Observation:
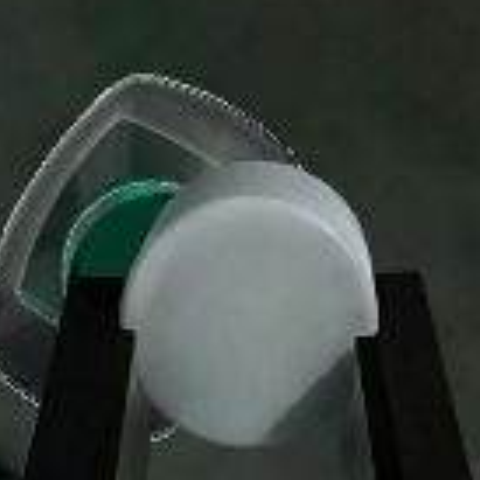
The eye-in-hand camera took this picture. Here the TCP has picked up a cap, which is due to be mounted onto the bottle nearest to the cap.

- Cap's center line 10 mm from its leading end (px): (252, 299)
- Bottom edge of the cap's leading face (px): (257, 382)
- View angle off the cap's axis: 15°
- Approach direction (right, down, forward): [-0.21, 0.03, 0.98]

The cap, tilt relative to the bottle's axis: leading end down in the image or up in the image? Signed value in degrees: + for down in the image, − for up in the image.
-8

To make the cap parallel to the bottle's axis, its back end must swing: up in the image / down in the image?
Up
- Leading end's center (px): (256, 272)

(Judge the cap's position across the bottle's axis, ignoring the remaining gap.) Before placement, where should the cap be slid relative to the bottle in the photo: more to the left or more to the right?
It should be slid more to the left.

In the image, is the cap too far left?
No
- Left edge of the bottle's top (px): (65, 291)
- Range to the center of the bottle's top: 13.6 cm

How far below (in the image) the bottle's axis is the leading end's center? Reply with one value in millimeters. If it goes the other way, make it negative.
-2.1

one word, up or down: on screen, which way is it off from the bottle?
up
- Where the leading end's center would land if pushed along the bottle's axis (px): (249, 266)
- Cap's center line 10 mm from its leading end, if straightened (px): (273, 285)

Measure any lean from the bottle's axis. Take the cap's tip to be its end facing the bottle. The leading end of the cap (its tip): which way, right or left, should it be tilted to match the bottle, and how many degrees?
Left, 11°

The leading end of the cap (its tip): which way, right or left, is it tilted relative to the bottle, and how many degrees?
Right, 11°
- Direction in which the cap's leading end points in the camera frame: [-0.01, -0.11, 0.99]
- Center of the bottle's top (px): (164, 288)

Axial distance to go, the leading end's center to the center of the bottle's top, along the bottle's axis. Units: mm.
Hard to tell from nearly end-on: probably 1 to 15 mm. A side view would help.
